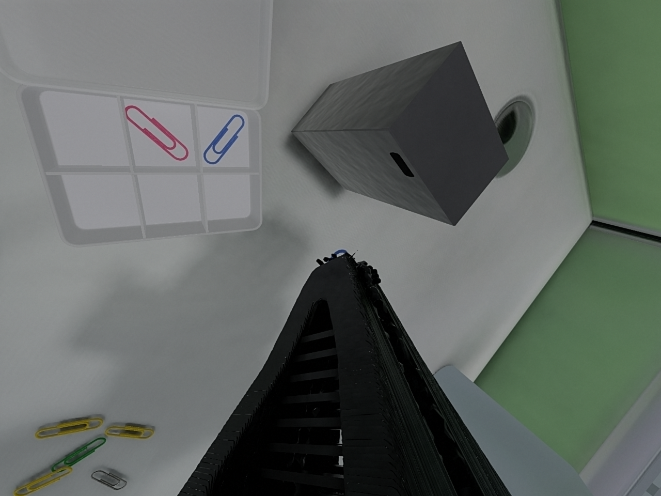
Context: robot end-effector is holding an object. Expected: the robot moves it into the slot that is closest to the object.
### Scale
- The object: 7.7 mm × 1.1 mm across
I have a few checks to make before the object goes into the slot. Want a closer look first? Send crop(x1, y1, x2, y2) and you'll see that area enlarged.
crop(280, 110, 460, 290)
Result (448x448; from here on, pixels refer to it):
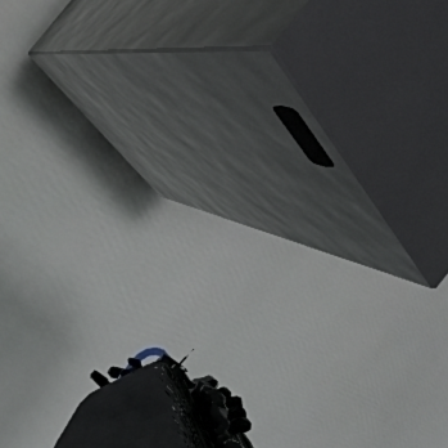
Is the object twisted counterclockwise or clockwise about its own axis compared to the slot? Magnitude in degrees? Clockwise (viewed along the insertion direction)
10° clockwise
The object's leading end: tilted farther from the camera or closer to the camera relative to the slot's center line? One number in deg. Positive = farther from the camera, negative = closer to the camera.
-4
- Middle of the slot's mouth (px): [303, 137]
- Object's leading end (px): [164, 349]
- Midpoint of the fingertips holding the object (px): [151, 386]
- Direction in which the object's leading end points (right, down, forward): [0.57, -0.82, -0.05]
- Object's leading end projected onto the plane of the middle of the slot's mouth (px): [324, 153]
